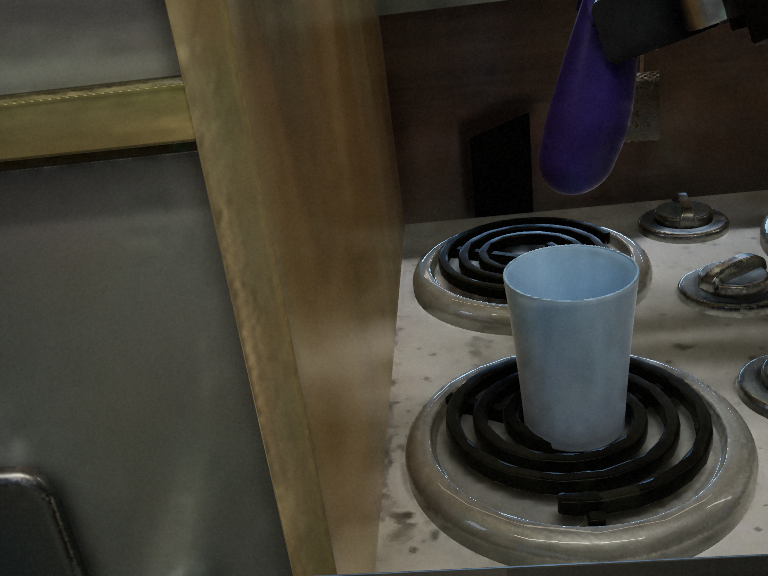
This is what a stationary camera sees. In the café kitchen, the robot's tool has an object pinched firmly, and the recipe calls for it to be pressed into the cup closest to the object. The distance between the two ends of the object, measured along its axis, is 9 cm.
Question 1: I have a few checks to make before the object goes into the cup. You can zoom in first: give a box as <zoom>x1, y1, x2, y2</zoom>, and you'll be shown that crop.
<zoom>368, 0, 768, 400</zoom>
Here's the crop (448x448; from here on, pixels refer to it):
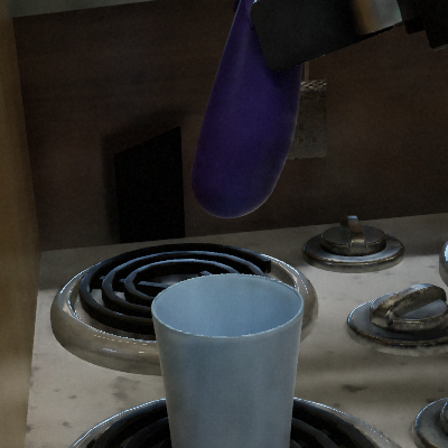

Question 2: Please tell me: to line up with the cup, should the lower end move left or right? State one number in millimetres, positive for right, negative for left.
1

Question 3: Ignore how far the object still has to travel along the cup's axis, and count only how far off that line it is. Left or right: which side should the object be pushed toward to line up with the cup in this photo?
right

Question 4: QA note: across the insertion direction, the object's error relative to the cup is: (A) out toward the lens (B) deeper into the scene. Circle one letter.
B

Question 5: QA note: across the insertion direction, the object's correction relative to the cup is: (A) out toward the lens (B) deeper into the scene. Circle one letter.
A

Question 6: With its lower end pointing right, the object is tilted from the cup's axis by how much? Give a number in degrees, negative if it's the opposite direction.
-14

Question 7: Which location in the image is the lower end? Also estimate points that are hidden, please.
(221, 215)

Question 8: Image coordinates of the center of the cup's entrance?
(226, 303)

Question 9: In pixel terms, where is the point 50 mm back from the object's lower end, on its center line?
(256, 69)

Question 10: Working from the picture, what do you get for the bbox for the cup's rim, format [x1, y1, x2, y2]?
[154, 275, 299, 336]

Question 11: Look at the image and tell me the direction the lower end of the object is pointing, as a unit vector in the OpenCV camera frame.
[-0.13, 0.88, 0.46]

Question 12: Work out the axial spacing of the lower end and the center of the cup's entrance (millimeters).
19 mm

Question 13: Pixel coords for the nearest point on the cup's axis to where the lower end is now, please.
(224, 248)

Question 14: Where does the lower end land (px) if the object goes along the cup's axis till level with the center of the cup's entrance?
(222, 266)

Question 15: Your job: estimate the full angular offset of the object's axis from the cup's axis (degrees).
14 degrees
